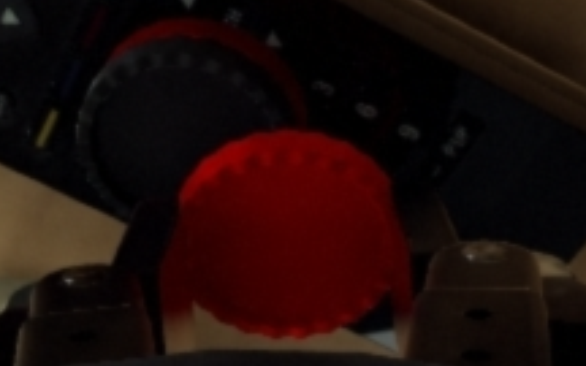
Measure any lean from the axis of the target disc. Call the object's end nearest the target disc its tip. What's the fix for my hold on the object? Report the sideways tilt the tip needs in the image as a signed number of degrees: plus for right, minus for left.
8°
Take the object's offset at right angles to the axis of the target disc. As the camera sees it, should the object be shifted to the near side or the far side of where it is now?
the near side
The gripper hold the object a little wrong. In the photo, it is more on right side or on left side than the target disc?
Right side
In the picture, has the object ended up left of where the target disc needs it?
No
